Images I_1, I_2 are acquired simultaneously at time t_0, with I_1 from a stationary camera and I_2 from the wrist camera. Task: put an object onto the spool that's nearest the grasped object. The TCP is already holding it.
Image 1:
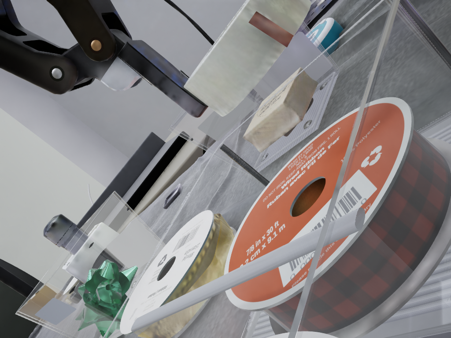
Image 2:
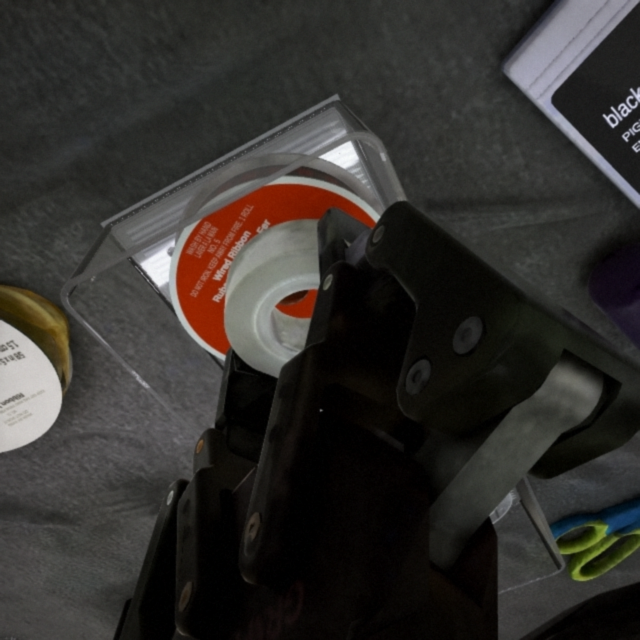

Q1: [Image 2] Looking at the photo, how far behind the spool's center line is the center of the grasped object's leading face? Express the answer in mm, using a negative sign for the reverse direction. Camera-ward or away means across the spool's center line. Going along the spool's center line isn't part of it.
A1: -28
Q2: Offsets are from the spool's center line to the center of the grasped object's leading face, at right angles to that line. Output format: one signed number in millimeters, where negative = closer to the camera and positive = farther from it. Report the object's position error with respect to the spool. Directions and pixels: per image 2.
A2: -28
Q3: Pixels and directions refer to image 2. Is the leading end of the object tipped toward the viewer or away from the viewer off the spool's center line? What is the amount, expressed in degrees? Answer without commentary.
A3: toward, 2 deg
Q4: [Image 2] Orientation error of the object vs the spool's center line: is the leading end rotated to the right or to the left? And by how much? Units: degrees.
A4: right, 1 deg
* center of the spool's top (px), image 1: [306, 195]
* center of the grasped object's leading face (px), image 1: [265, 59]
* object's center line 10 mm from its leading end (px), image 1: [244, 42]
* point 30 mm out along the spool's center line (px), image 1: [248, 147]
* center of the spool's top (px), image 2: [287, 286]
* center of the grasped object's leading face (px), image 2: [311, 288]
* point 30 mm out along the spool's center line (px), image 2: [292, 329]
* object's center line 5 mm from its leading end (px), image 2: [312, 297]
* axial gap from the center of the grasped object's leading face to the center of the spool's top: 46 mm
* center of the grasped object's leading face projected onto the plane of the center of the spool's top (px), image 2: [299, 226]
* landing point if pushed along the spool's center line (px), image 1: [352, 137]
